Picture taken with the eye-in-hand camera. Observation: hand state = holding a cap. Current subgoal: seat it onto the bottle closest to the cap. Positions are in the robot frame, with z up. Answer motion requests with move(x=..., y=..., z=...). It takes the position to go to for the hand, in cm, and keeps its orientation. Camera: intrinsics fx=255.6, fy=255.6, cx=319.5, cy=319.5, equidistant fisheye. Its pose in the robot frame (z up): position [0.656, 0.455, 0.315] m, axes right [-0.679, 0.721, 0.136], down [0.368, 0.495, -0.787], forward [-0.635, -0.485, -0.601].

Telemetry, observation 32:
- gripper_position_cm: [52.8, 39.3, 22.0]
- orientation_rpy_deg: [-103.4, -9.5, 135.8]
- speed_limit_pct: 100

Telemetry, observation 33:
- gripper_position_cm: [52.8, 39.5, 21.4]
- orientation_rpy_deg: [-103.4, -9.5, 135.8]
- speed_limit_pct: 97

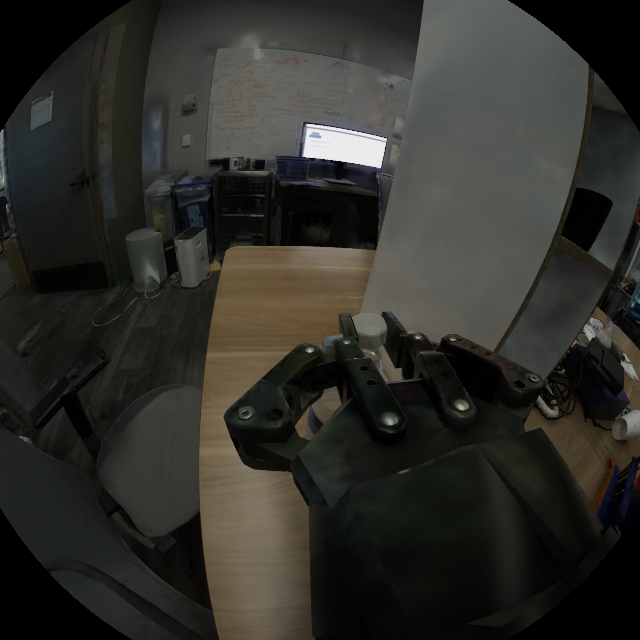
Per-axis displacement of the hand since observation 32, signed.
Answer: [0.0, 0.2, -0.6]
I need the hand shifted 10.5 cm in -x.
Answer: move(x=42.3, y=39.5, z=21.4)
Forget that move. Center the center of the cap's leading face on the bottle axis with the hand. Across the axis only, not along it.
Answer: move(x=52.5, y=39.8, z=21.4)
